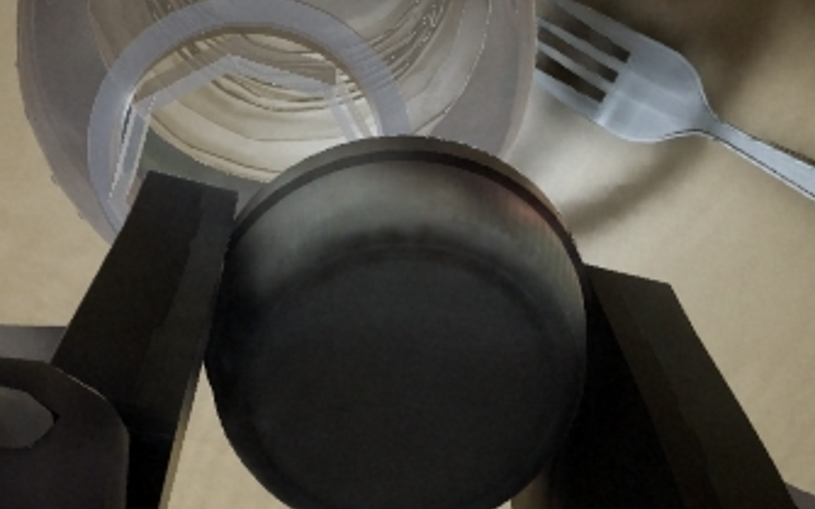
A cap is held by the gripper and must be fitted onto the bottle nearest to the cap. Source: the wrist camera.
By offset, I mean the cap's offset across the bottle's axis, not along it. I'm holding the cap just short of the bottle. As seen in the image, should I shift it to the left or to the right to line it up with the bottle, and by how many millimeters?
To the left, 12.7 mm
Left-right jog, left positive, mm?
12.7 mm
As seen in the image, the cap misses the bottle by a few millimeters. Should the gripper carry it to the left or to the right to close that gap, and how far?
To the left, 12.7 mm
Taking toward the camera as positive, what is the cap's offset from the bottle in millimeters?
-3.9 mm
